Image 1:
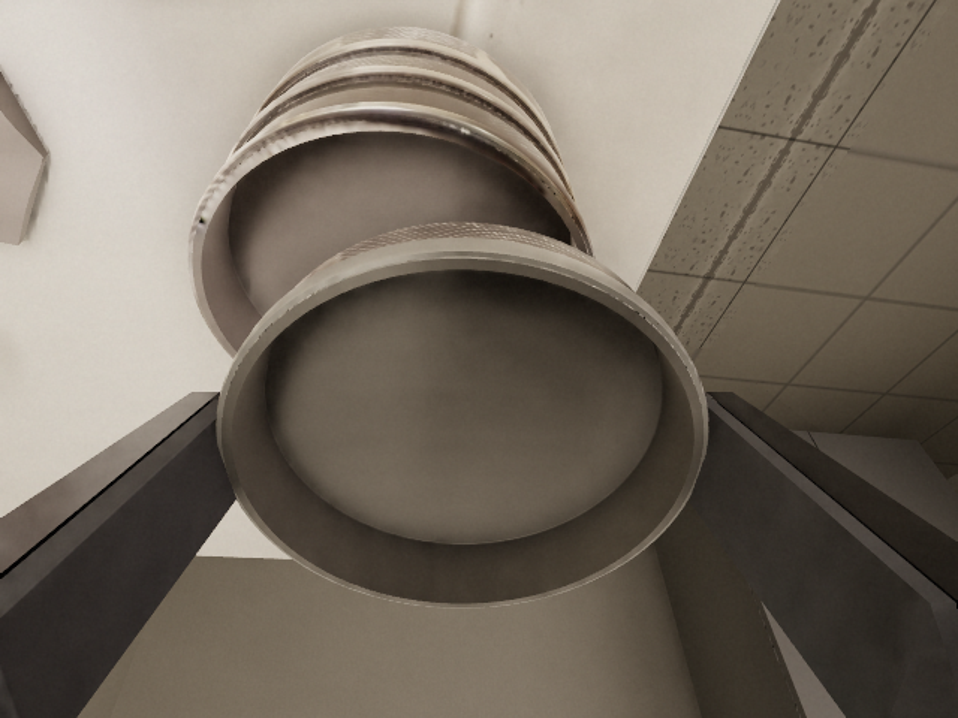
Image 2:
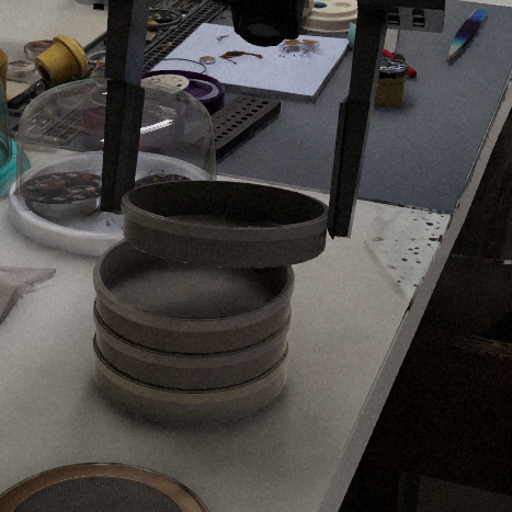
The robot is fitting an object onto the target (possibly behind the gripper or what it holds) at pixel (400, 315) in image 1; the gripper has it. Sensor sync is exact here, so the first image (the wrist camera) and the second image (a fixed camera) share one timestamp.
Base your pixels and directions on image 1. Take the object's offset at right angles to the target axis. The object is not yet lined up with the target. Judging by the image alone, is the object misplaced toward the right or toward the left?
Toward the right

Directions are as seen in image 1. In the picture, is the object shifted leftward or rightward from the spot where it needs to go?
It's shifted rightward.

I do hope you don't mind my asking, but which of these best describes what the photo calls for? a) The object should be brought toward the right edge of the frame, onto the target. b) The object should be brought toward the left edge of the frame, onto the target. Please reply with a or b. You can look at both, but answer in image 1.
b

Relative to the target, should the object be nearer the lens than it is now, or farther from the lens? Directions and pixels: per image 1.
Nearer

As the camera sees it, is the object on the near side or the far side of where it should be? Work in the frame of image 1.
the far side

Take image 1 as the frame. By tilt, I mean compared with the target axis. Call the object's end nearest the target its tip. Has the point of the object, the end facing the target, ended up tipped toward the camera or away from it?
Away from it
